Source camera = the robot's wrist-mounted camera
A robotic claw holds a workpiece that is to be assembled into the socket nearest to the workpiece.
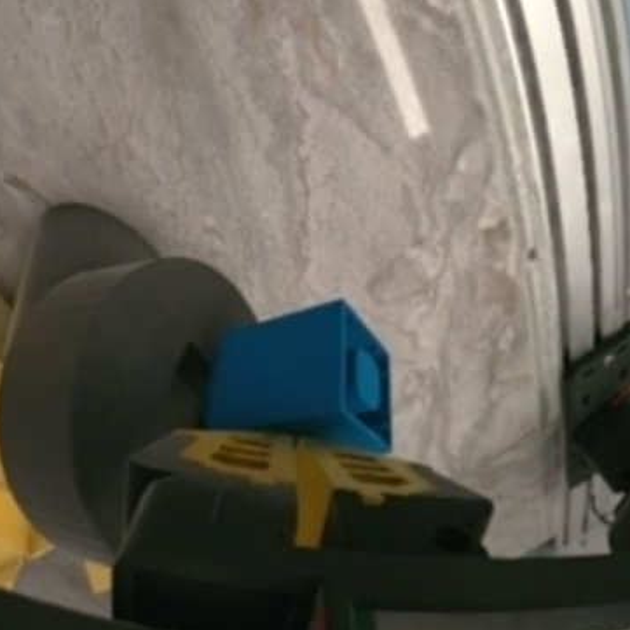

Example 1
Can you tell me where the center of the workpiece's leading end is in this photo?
x=234, y=405
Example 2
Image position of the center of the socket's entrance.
x=199, y=421
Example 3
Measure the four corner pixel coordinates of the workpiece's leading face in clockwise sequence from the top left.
x=214, y=346, x=263, y=384, x=255, y=461, x=200, y=429
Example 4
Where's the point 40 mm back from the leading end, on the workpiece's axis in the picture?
x=359, y=380
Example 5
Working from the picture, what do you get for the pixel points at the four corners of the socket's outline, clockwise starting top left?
x=189, y=338, x=243, y=404, x=210, y=498, x=143, y=441
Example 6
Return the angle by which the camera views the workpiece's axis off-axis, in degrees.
56°
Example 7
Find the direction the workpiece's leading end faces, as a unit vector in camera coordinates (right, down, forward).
[-0.84, 0.30, 0.45]
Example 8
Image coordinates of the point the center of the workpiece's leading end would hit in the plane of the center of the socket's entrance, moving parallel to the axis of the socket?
x=198, y=405
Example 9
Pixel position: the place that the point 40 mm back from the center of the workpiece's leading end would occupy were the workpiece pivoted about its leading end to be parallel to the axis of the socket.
x=362, y=402
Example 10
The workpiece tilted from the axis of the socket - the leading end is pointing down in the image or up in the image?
down
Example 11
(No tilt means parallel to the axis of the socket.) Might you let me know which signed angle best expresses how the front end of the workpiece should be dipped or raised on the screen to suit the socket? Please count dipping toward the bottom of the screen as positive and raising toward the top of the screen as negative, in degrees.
-9°
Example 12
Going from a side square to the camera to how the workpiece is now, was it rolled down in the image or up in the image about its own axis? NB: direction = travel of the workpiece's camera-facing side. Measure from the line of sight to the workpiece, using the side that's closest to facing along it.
up
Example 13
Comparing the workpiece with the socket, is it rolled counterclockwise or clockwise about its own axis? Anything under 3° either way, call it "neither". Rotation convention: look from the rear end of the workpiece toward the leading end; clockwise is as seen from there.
counterclockwise
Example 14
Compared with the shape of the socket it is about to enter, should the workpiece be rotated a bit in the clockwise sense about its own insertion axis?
Yes
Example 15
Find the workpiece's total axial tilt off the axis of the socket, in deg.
9°
